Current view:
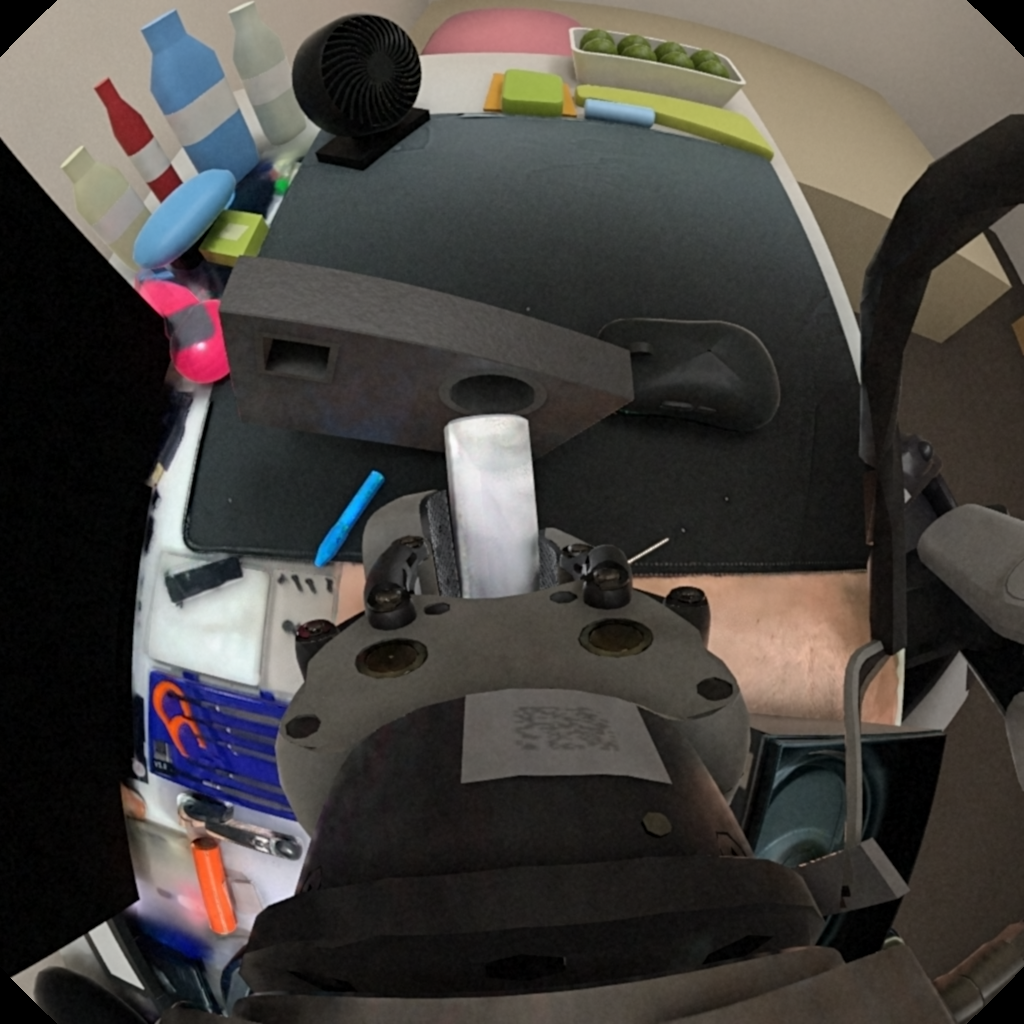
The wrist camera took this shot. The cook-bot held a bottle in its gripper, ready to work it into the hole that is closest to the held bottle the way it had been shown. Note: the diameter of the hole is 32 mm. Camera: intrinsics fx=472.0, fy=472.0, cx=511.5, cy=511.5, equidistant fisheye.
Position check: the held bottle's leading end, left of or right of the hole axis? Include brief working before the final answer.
Leading end at (485, 419), hole at (492, 395)
Gap along the axis ≈ 8.7 mm
Pushed straight in, it lands at (486, 397)
Its miss has a component of 6.3 px left
Scale that way ≈ 2.7 px/mm
Offset = 6.3 / 2.7 = 2.3 mm
Answer: left

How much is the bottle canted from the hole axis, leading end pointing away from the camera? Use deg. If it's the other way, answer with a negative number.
-14

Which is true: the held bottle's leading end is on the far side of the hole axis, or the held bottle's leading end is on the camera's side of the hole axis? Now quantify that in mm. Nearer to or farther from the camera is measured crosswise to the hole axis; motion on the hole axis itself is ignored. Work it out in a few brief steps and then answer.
Leading end at (485, 419), hole at (492, 395)
Gap along the axis ≈ 8.7 mm
Pushed straight in, it lands at (486, 397)
Its miss has a component of 2.3 px away from the camera
Scale that way ≈ 1.22 px/mm
Offset = 2.3 / 1.22 = 1.9 mm
Answer: 1.9 mm to the far side

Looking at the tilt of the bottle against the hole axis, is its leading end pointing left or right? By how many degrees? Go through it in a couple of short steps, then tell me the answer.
Leading end at (485, 419)
50 mm back along its center line: (497, 556)
If it were straight, that would be at (480, 556)
The difference has a component of 17.4 px right
At about 2.86 px/mm, that's 17.4 / 2.86 = 6.1 mm
Its rear end leans asin(6.1 / 50) = 7° that way, so its leading end points left
Answer: 7° left
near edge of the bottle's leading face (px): (486, 411)
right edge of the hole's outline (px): (536, 397)
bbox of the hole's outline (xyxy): [448, 374, 536, 414]
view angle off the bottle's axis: 80°
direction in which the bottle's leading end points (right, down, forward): [-0.09, -1.00, -0.02]
